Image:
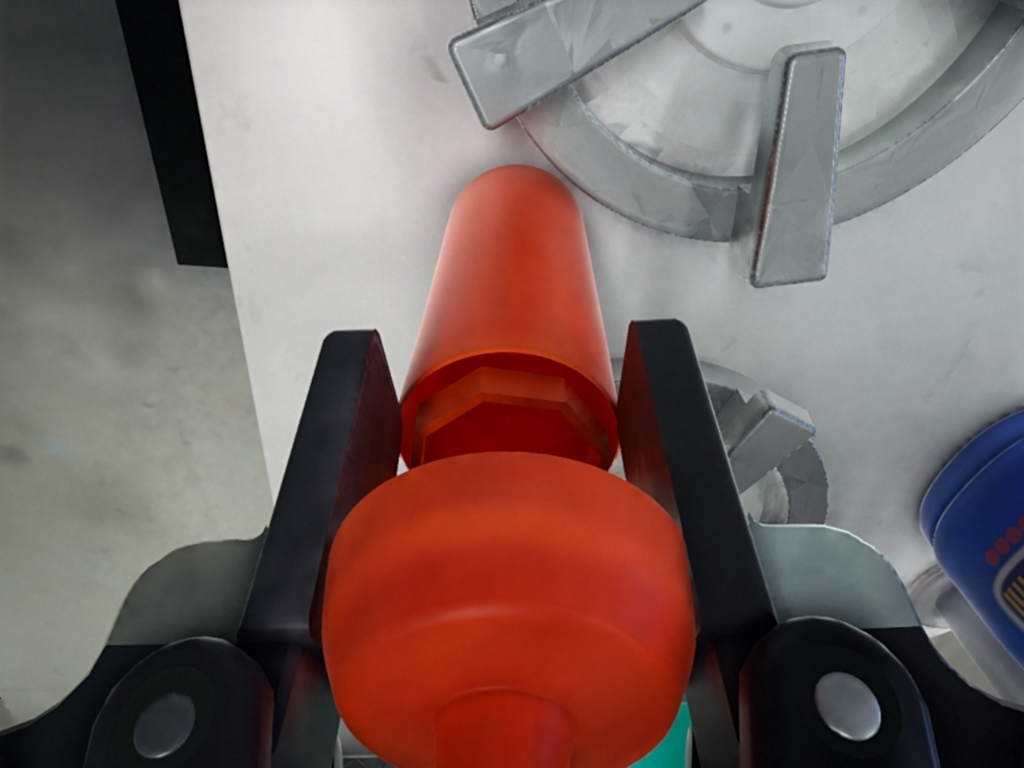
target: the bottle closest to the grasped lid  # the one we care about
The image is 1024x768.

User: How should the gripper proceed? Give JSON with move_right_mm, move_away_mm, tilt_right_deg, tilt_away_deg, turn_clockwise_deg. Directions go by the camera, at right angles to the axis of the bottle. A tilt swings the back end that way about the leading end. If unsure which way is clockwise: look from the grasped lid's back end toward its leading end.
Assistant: {"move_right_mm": -0.1, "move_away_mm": 8.0, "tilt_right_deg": 1, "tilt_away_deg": 1, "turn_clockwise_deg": 0}
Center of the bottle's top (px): [508, 475]
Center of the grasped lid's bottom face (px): [510, 586]
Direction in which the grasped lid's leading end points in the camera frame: [0.01, -0.53, 0.85]
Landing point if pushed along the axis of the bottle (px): [507, 431]
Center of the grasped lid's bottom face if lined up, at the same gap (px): [510, 634]
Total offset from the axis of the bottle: 0.0080 m
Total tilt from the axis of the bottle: 2 degrees
